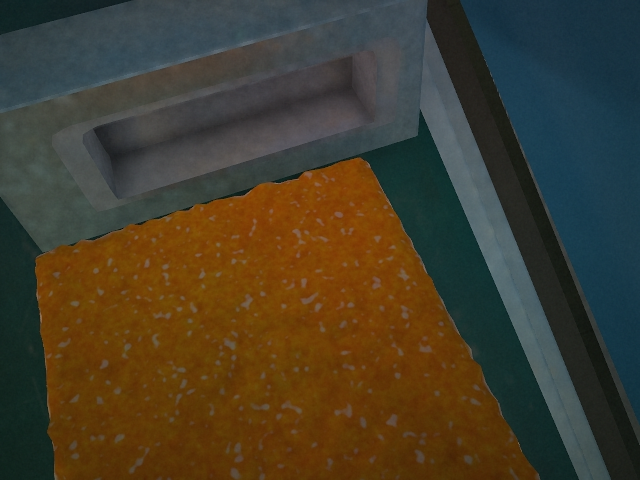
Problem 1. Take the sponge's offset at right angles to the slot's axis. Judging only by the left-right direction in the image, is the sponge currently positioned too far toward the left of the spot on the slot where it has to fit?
Yes

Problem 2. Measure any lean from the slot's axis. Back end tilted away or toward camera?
away
